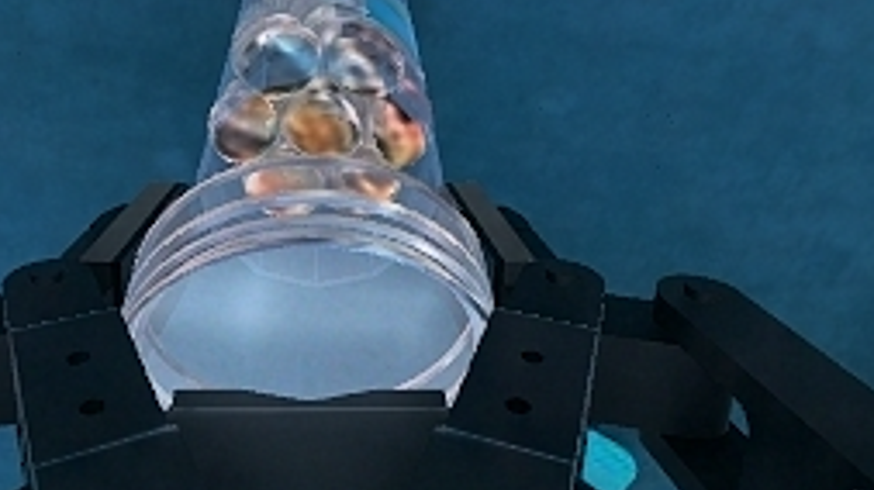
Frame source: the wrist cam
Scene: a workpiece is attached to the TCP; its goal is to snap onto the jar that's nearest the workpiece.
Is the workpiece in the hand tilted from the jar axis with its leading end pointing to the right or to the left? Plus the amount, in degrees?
0°

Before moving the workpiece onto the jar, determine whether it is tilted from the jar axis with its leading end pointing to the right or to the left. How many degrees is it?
0°

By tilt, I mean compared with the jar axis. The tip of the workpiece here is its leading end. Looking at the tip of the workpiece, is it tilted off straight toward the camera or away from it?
Toward

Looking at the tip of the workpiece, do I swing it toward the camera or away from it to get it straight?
Away

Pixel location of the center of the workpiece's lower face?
[311, 295]

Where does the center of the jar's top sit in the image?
[320, 185]

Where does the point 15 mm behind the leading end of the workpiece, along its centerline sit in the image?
[312, 374]

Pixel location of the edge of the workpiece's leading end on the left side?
[134, 300]

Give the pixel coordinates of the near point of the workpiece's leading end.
[307, 151]

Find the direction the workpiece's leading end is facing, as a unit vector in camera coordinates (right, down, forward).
[-0.04, -0.51, 0.86]

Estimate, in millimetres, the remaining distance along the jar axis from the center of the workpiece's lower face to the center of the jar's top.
34.2 mm

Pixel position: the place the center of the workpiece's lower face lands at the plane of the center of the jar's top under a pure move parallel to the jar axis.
[310, 188]

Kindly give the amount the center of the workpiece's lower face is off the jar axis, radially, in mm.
2.2 mm
